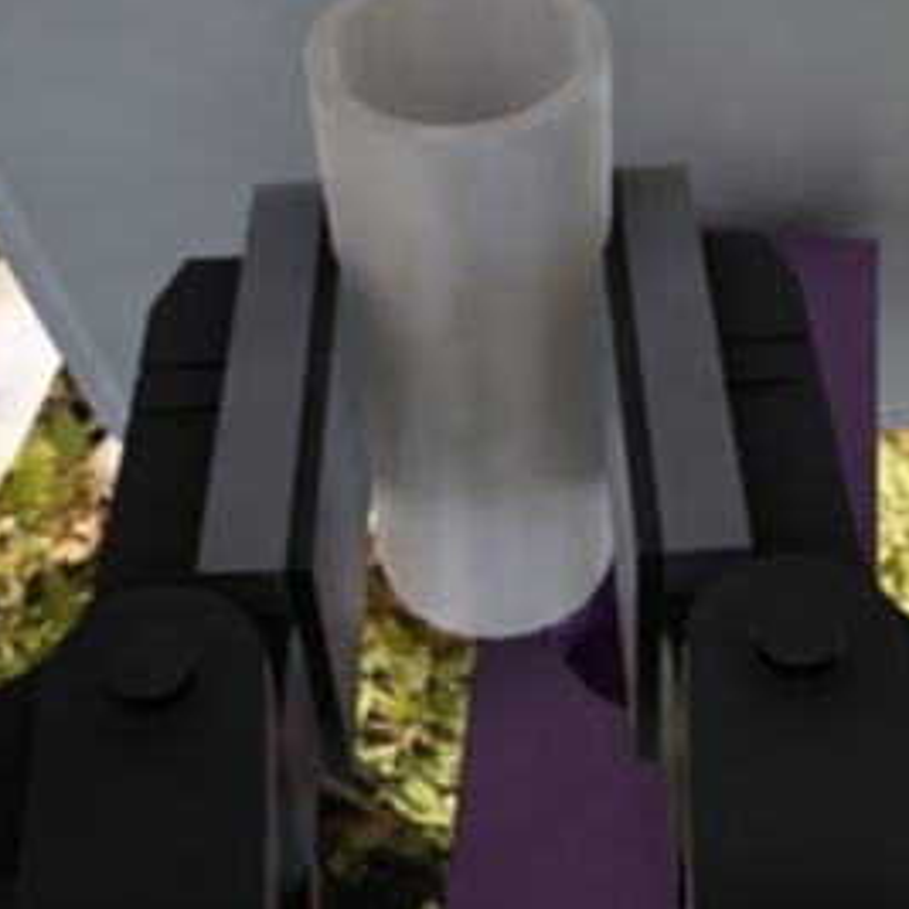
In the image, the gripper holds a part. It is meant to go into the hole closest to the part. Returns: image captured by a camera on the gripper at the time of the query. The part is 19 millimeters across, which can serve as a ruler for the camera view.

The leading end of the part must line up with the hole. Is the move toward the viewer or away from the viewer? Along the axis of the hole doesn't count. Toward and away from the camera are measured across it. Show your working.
Leading end at [496, 541], hole at [662, 605]
Gap along the axis ≈ 27.9 mm
Pushed straight in, it lands at [500, 663]
Its miss has a component of 70.3 px toward the viewer
Scale that way ≈ 9.76 px/mm
Offset = 70.3 / 9.76 = 7.2 mm
=> Away

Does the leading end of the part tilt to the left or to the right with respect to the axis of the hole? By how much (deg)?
Right, 3°

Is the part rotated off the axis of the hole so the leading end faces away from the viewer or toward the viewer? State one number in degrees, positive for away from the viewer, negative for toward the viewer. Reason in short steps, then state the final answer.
If it were straight, the part would be seen about 25° from end-on
It's seen about 38° from end-on
Its back end leans 38 - 25 = 13° away from the viewer, so its leading end points toward the viewer
=> -13

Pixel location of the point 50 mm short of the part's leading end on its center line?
[456, 45]

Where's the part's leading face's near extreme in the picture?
[483, 637]

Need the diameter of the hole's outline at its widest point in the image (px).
230 px

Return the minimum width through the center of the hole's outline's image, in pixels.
212 px
